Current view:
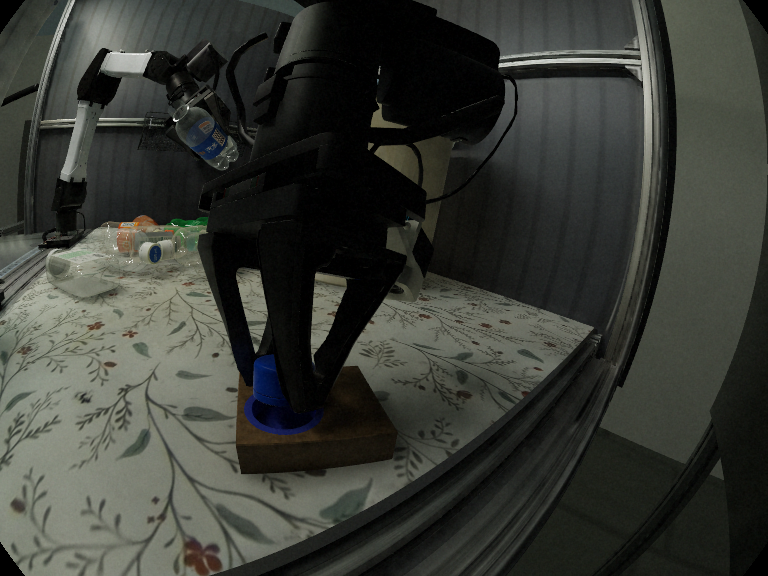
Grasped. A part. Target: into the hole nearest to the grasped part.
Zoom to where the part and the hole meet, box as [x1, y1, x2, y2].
[230, 340, 340, 450]
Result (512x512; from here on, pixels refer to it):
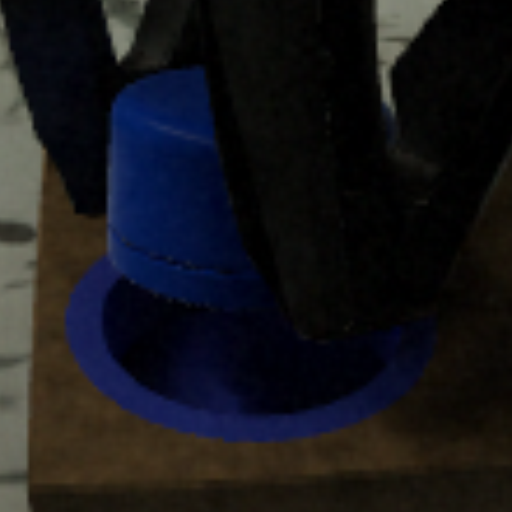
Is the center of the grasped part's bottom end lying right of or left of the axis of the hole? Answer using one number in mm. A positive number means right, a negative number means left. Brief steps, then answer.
Lower end at [252, 256], hole at [250, 318]
Gap along the axis ≈ 6.4 mm
Pushed straight in, it lands at [253, 305]
Its miss has a component of 2.8 px right
Scale that way ≈ 9.36 px/mm
Offset = 2.8 / 9.36 = 0.3 mm
Final answer: 0.3
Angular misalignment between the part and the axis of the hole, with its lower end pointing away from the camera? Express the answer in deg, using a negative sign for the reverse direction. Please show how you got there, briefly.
Lower end at [252, 256]
10 mm back along its center line: [253, 166]
If it were straight, that would be at [250, 176]
The difference has a component of 12.7 px away from the camera
At about 5.14 px/mm, that's 12.7 / 5.14 = 2.5 mm
Its top leans asin(2.5 / 10) = 14° that way, so its lower end points towards the camera
Final answer: -14
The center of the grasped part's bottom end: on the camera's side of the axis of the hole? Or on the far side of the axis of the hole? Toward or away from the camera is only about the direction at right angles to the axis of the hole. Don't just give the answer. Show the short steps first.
Lower end at [252, 256], hole at [250, 318]
Gap along the axis ≈ 6.4 mm
Pushed straight in, it lands at [253, 305]
Its miss has a component of 12.5 px away from the camera
Scale that way ≈ 5.63 px/mm
Offset = 12.5 / 5.63 = 2.2 mm
Final answer: far side
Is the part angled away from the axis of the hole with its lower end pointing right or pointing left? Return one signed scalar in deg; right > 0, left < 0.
-1
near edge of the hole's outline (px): [254, 416]
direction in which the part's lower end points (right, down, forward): [-0.08, 1.00, 0.01]
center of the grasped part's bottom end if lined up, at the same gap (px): [249, 269]
